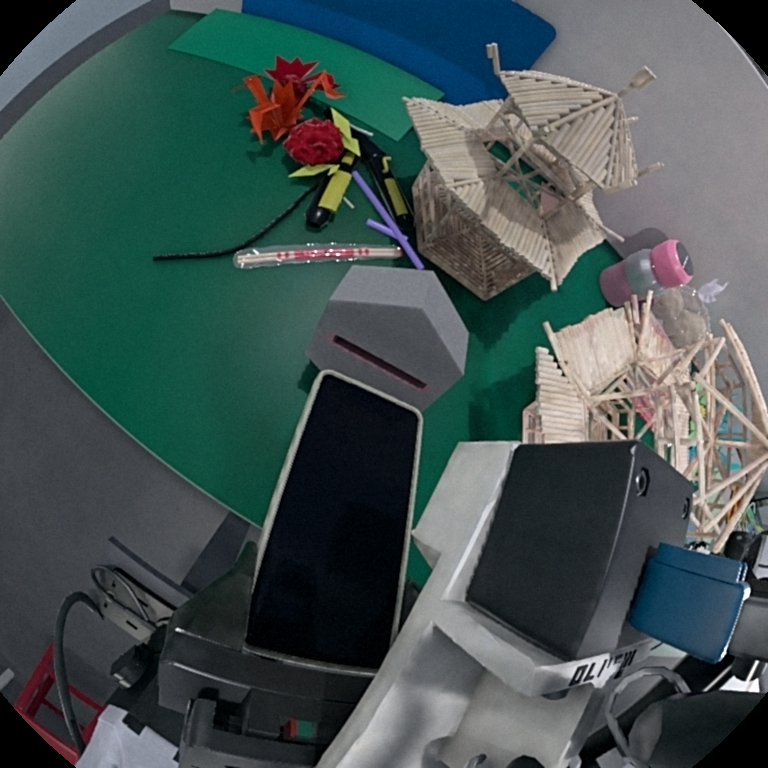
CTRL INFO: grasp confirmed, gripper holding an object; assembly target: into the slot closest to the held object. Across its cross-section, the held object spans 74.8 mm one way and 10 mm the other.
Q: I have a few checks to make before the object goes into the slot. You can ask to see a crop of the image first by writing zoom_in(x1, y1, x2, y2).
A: zoom_in(120, 290, 590, 760)
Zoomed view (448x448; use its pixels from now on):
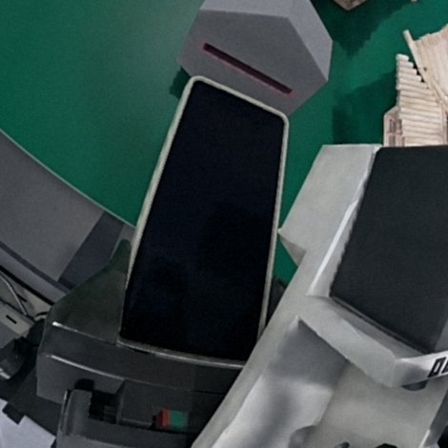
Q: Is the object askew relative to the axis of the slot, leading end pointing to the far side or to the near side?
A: far side
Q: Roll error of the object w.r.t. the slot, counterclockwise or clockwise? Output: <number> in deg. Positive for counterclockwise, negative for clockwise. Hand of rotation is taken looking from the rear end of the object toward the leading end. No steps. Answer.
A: -1
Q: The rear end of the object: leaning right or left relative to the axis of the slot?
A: right
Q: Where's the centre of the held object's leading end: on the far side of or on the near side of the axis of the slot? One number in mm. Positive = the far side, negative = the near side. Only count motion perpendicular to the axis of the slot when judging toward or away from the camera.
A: -5
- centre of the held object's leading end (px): (240, 97)
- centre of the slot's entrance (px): (247, 70)
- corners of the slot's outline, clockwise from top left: (205, 41), (293, 89), (286, 96), (200, 50)
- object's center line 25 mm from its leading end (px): (233, 127)
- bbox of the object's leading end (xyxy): [196, 75, 283, 117]
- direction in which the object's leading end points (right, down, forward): [0.15, -0.73, 0.67]
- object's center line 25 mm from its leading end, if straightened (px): (229, 126)
